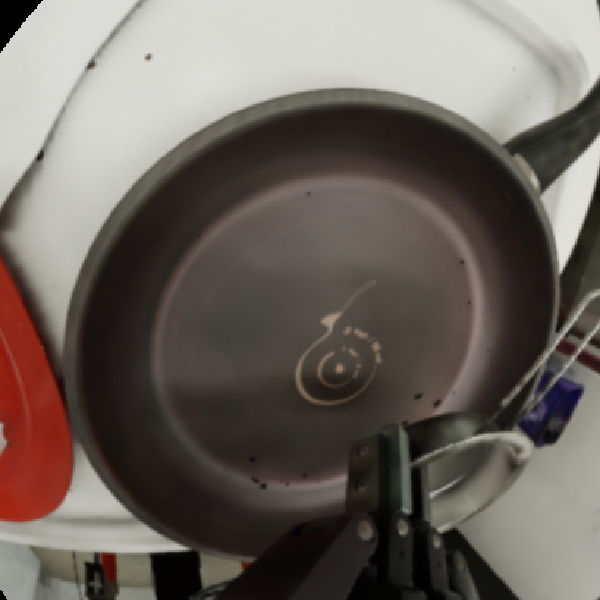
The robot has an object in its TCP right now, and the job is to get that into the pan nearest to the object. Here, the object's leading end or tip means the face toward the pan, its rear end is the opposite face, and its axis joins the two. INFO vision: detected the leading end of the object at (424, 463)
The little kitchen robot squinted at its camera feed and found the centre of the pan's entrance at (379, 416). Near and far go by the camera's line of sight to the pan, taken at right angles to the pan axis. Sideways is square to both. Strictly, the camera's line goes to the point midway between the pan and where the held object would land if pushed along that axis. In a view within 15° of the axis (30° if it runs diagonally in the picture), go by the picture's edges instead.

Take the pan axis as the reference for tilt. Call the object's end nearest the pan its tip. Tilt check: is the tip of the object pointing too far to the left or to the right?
right
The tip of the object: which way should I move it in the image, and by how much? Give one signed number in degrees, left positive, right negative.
12°
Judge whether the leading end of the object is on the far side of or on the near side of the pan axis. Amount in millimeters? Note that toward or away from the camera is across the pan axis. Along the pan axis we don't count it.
22.5 mm to the far side
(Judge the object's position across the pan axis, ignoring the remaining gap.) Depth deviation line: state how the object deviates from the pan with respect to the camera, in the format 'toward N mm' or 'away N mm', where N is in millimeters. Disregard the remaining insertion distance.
away 22.5 mm
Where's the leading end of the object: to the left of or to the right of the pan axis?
right
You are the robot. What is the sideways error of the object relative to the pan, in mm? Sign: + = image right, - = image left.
+2.8 mm
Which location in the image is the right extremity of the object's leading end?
(490, 425)
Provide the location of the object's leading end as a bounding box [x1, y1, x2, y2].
[350, 410, 491, 503]
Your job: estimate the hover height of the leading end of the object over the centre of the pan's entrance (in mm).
27.7
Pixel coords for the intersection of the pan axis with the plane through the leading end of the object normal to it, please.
(406, 449)
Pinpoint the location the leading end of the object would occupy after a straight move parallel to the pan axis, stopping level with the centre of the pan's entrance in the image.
(398, 432)
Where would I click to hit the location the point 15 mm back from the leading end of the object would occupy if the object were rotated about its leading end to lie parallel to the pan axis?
(440, 482)
